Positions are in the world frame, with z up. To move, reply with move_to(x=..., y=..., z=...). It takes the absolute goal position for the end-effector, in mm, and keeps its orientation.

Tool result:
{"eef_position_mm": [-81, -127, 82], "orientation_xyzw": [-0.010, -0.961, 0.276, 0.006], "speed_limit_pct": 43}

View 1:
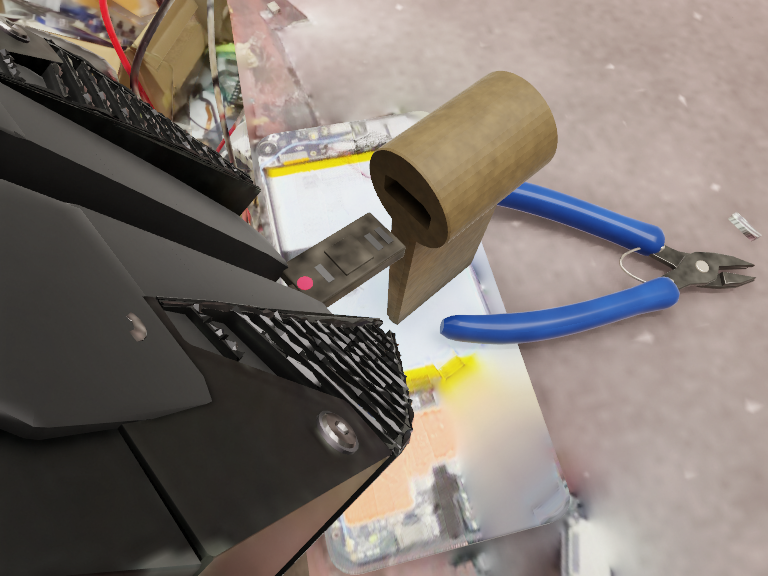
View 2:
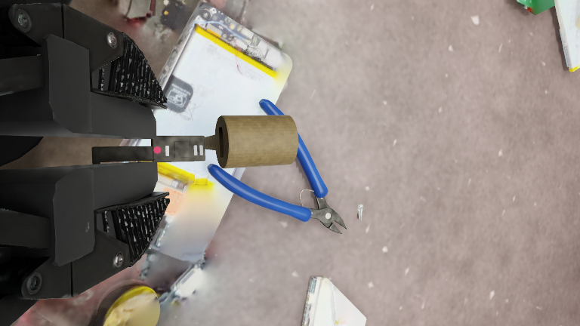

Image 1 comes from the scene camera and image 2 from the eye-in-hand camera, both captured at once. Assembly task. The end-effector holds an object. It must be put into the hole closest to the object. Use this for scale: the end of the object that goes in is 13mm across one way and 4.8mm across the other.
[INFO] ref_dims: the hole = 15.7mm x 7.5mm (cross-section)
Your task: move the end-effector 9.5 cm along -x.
move_to(x=-176, y=-127, z=82)
